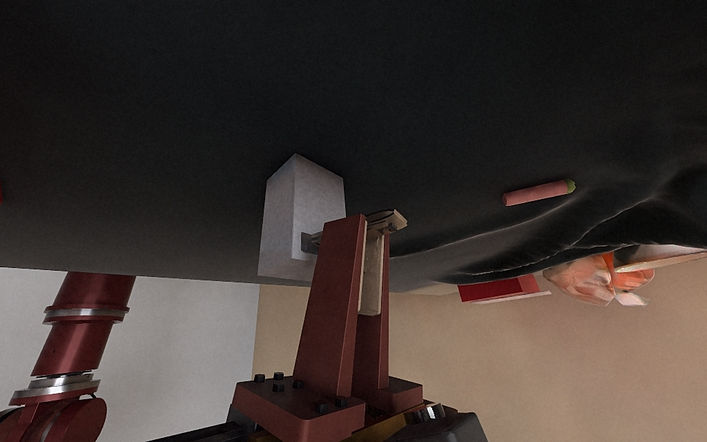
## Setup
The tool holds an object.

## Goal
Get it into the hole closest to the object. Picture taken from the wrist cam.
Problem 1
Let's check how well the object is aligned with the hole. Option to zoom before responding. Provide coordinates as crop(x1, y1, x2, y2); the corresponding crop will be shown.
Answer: crop(280, 200, 380, 300)
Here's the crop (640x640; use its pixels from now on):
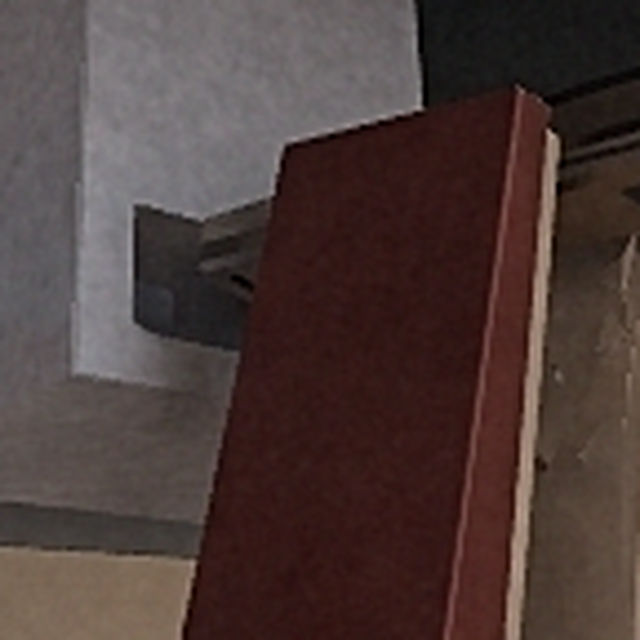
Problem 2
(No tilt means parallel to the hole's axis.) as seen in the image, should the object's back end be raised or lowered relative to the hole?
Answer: it should be raised.
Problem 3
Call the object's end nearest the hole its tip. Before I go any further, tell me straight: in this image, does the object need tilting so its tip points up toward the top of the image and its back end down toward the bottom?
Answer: No
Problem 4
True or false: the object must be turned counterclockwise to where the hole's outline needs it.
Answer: True
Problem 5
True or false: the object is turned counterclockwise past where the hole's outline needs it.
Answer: False
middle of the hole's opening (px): (203, 282)
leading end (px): (235, 268)
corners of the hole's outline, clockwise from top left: (134, 202), (268, 239), (271, 359), (131, 329)
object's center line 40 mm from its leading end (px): (604, 171)
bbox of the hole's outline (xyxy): [131, 202, 271, 359]
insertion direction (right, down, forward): [-0.71, 0.37, 0.60]
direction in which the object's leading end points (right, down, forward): [-0.77, 0.23, 0.59]
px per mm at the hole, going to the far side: 8.4
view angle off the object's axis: 43.7°
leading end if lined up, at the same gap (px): (234, 266)
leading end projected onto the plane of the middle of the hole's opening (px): (204, 283)
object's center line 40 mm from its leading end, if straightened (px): (571, 96)
